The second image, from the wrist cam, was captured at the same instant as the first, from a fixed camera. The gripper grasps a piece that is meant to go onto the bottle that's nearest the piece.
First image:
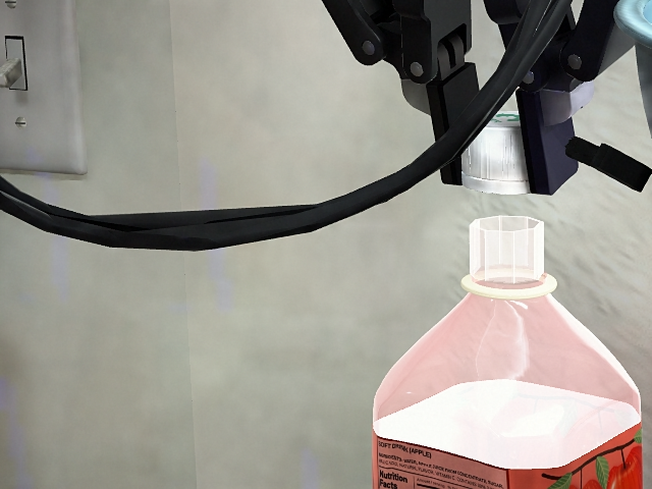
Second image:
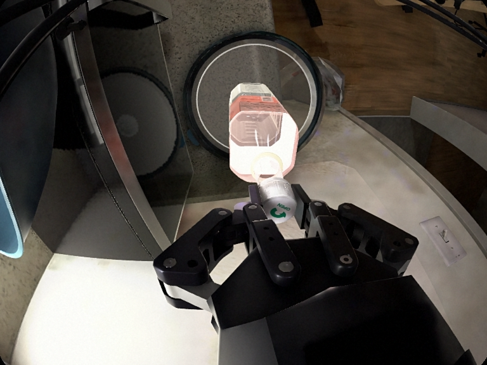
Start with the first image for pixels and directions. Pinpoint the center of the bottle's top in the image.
[506, 223]

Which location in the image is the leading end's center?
[508, 185]

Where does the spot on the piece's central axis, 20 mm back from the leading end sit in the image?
[507, 127]

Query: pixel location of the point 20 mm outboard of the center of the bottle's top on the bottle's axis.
[505, 165]

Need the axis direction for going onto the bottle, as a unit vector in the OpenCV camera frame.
[0.03, 0.97, 0.24]

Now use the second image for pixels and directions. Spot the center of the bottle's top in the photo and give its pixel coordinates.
[270, 180]

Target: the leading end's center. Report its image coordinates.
[273, 192]

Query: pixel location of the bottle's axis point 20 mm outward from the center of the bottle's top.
[273, 194]

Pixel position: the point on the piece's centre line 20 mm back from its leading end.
[276, 208]

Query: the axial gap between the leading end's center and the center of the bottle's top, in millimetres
12.3 mm

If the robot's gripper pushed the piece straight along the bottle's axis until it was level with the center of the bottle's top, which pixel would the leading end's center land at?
[271, 183]

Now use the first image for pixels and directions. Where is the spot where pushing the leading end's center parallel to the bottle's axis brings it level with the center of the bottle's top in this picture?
[509, 220]

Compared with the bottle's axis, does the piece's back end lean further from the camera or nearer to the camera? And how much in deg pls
0°

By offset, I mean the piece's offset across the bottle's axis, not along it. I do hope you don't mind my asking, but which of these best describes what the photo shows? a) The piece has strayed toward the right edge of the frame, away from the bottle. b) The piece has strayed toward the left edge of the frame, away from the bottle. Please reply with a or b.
a

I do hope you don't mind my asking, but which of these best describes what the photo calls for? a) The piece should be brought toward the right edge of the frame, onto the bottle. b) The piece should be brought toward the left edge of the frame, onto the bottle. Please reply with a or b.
b

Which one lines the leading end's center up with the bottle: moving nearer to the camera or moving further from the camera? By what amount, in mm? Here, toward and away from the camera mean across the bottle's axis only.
nearer, 3.9 mm

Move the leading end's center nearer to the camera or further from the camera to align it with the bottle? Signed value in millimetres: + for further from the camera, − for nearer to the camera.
-3.9
